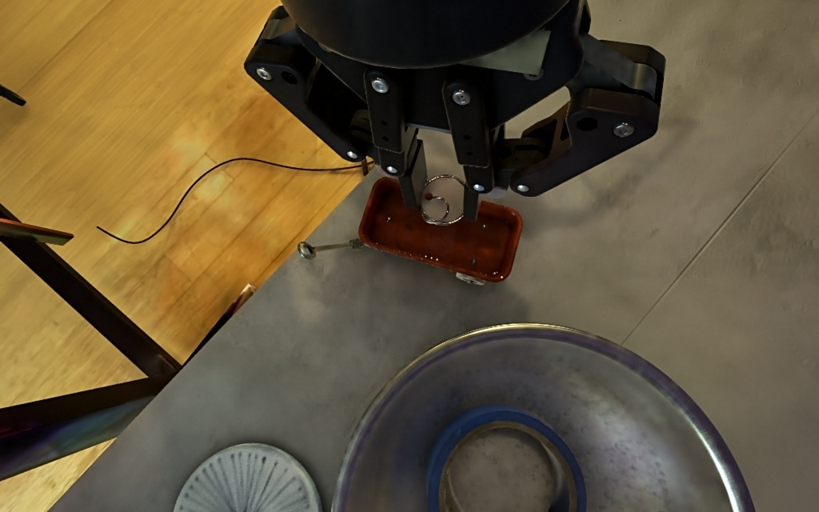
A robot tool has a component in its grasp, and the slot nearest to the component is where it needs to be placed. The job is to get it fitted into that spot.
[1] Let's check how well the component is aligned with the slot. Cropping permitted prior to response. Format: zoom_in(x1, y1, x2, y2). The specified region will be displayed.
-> zoom_in(290, 60, 620, 390)
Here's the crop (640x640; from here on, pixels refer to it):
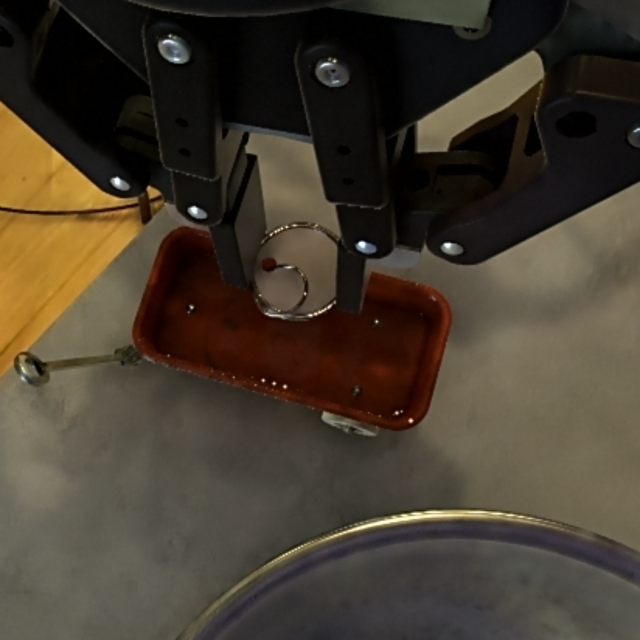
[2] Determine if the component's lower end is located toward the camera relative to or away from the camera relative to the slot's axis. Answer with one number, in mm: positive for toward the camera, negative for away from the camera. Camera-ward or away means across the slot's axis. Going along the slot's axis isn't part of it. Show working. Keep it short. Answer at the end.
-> Lower end at [296, 273], slot at [290, 323]
Gap along the axis ≈ 27.6 mm
Pushed straight in, it lands at [295, 300]
Its miss has a component of 23.2 px away from the camera
Scale that way ≈ 2.93 px/mm
Offset = 23.2 / 2.93 = 7.9 mm
=> -7.9
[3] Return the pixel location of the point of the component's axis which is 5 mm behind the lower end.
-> [295, 266]
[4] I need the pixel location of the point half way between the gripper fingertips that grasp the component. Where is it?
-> [300, 268]
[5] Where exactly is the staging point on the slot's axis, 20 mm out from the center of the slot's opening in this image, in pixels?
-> [290, 306]
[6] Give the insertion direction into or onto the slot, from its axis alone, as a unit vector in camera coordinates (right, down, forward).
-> [0.07, 0.17, 0.98]
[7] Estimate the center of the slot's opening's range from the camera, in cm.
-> 23.6 cm
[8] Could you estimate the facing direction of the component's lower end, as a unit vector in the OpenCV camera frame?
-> [0.12, 0.29, 0.95]
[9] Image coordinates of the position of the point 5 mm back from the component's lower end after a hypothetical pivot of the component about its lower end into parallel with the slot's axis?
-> [296, 268]
